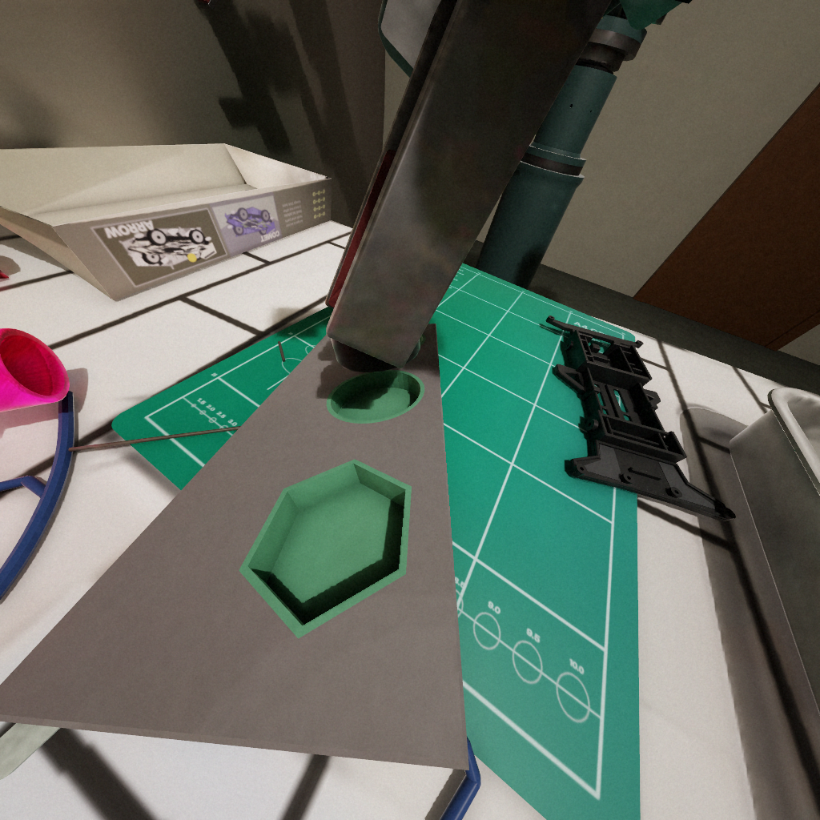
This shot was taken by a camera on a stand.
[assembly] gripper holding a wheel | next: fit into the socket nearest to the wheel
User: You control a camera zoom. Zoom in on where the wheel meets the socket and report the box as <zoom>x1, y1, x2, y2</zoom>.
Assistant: <zoom>300, 280, 490, 470</zoom>
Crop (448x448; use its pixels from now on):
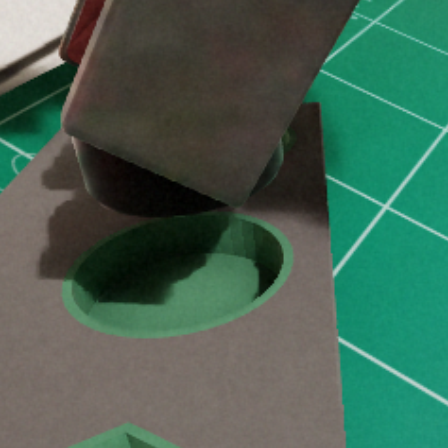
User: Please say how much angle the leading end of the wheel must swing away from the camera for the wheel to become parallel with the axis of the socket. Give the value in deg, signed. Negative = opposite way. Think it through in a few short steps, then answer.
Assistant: Leading end at (186, 175)
10 mm back along its center line: (171, 93)
If it were straight, that would be at (171, 94)
The difference has a component of 0.4 px away from the camera
At about 2.45 px/mm, that's 0.4 / 2.45 = 0.2 mm
Its tail end leans asin(0.2 / 10) = 1° that way, so its leading end points toward the camera
Answer: 1
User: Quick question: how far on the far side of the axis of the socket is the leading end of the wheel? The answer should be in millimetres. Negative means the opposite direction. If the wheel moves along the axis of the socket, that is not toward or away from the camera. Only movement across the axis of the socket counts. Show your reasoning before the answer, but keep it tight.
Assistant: Leading end at (186, 175), socket at (178, 264)
Gap along the axis ≈ 12.4 mm
Pushed straight in, it lands at (202, 259)
Its miss has a component of 0.7 px away from the camera
Scale that way ≈ 3.73 px/mm
Offset = 0.7 / 3.73 = 0.2 mm
Answer: 0.2
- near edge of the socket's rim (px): (188, 326)
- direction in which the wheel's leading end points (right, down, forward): [0.10, 0.82, 0.57]
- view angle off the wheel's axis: 68 degrees
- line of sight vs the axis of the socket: 60 degrees
